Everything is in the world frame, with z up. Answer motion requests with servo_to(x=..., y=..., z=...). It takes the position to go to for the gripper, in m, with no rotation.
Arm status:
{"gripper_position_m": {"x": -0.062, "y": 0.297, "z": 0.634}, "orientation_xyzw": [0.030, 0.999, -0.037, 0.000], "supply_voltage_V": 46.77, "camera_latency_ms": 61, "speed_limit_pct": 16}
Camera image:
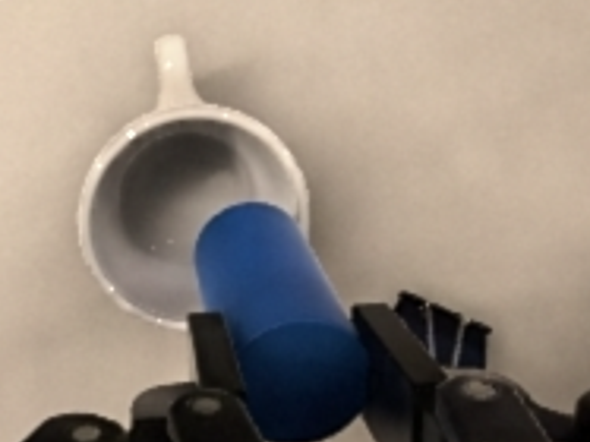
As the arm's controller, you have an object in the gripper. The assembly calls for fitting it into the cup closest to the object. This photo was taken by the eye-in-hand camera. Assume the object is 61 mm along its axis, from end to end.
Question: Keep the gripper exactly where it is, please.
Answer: servo_to(x=-0.062, y=0.297, z=0.634)
